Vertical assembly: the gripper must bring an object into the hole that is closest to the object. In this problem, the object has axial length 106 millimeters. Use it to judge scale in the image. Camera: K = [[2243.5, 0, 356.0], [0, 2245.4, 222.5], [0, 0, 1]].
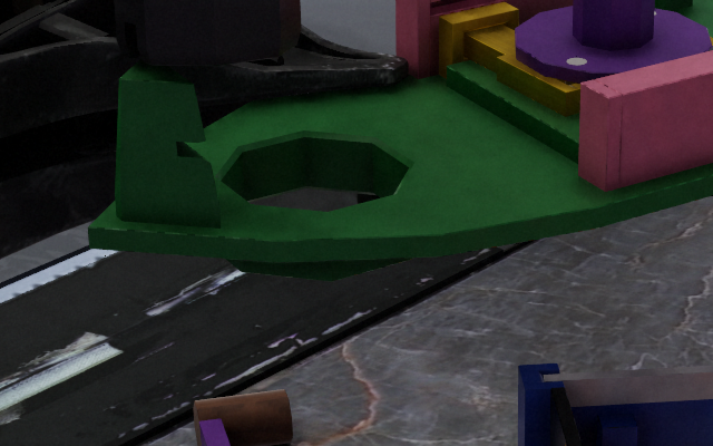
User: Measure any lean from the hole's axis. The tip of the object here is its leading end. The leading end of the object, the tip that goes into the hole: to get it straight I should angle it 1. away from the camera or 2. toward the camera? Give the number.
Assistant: 1
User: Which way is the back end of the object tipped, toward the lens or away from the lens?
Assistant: Away from the lens
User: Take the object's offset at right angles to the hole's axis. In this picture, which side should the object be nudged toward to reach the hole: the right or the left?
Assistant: It should be nudged toward the right.
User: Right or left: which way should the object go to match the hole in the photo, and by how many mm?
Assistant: Right, 24.8 mm
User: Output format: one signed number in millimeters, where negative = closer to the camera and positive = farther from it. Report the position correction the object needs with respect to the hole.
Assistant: 13.3
